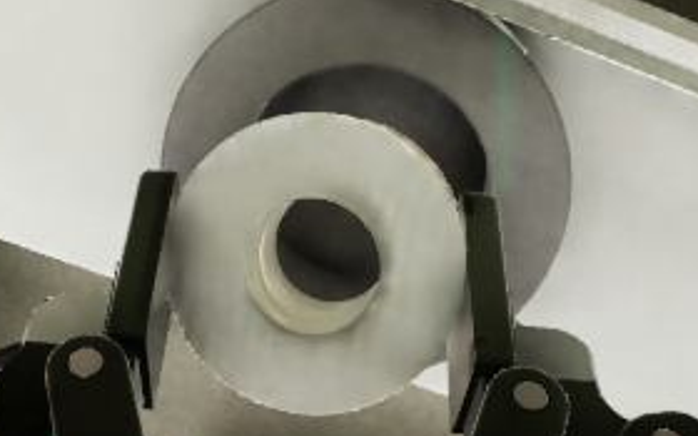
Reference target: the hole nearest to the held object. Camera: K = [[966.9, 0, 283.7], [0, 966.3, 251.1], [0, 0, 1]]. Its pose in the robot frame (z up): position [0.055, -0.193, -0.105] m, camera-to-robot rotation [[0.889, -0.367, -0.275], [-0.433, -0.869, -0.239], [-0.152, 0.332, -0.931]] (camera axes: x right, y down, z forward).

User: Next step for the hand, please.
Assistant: Tilt the held object's rear end 4 degrees right and 12 degrees away from the camera, pivoting on its leading end. Shift the held object 2 mm right and 10 mm towards the camera. Then push it straight in.
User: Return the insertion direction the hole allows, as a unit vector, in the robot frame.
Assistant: [0.00, 0.00, -1.00]
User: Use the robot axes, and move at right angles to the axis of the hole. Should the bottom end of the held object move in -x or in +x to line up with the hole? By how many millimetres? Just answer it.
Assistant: 8 mm +x
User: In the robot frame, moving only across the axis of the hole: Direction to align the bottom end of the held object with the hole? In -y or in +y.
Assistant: +y
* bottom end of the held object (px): [332, 245]
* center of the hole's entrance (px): [359, 192]
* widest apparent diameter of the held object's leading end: 257 px
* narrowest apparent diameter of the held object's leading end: 253 px
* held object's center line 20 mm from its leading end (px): [319, 258]
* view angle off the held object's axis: 9 degrees
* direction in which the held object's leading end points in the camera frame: [0.16, -0.12, 0.98]
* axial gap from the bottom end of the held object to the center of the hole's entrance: 8 mm
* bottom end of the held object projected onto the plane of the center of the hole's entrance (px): [336, 233]
